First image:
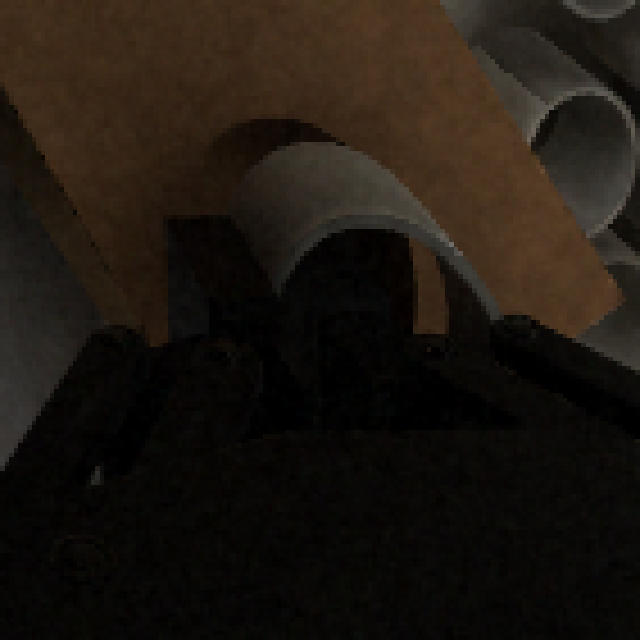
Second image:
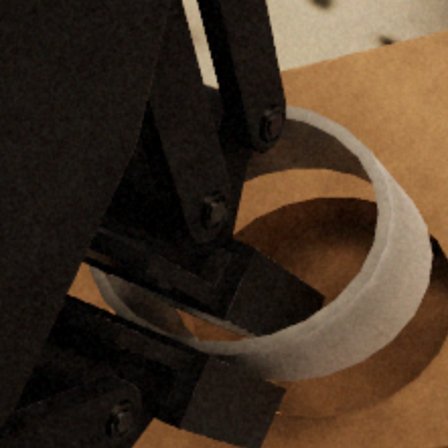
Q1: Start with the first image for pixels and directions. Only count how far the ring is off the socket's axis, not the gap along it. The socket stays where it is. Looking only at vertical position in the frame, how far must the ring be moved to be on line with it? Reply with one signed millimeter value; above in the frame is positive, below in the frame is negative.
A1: -1 mm

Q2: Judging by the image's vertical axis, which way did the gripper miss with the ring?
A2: Up

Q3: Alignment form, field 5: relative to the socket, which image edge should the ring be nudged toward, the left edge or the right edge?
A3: Left edge

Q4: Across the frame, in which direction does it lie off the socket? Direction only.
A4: right

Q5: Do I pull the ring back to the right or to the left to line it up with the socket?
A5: left
